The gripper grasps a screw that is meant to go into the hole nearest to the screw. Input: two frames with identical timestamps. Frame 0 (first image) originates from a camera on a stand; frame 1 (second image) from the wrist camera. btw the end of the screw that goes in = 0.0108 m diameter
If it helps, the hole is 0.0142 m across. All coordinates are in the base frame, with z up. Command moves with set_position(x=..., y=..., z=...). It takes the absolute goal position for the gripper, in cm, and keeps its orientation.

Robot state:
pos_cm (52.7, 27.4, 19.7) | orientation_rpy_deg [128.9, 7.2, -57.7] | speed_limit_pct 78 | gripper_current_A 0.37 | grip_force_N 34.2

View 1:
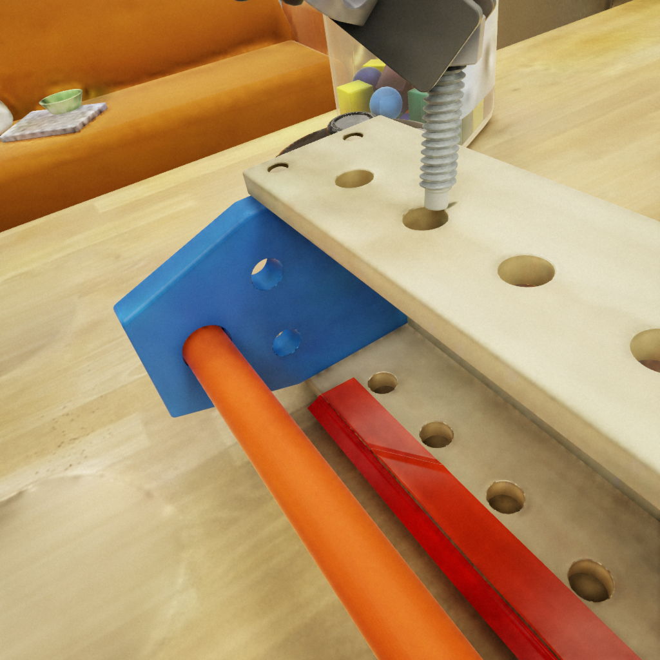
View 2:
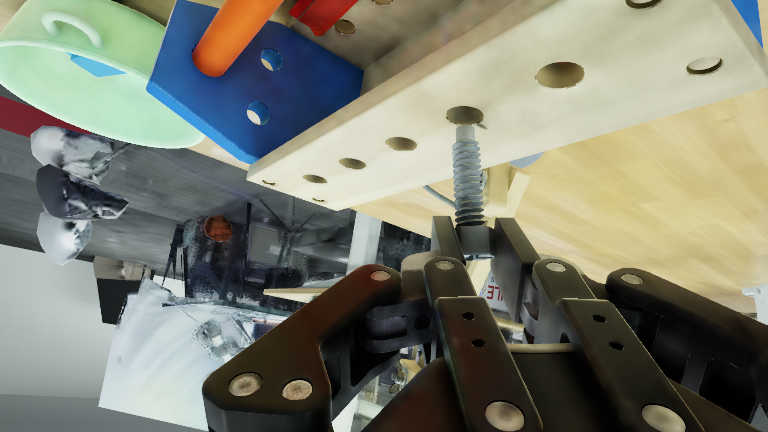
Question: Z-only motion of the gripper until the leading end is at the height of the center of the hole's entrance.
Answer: set_position(x=52.7, y=27.4, z=19.4)
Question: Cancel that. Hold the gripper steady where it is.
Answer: set_position(x=52.7, y=27.4, z=19.7)
